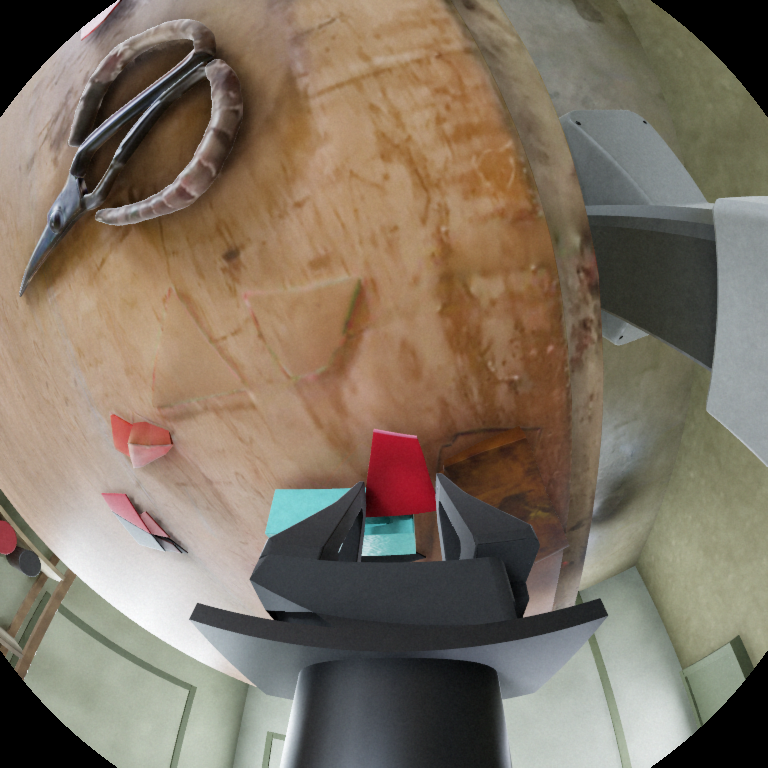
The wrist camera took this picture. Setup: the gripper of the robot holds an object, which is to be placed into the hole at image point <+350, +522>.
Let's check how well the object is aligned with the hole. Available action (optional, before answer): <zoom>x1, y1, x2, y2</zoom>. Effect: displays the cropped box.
<zoom>170, 330, 510, 670</zoom>
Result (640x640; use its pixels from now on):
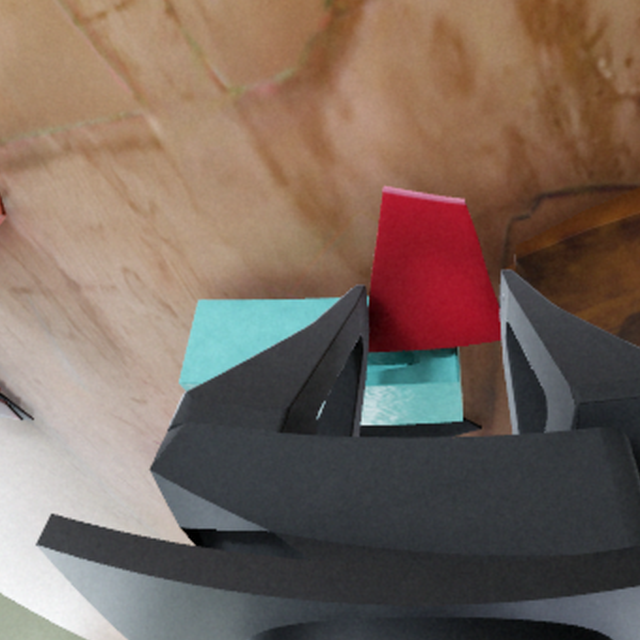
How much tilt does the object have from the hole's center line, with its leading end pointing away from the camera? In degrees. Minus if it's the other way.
-21
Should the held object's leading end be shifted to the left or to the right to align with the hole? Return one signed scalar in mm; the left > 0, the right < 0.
28.1
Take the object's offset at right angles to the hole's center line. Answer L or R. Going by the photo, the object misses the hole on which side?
R
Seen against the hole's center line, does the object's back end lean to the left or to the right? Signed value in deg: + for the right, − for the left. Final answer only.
5
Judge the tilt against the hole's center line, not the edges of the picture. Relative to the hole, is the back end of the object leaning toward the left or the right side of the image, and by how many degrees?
Toward the right side, 5 degrees
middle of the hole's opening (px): (339, 363)
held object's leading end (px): (436, 348)
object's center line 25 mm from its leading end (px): (428, 276)
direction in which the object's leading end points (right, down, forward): [0.11, 0.95, 0.28]
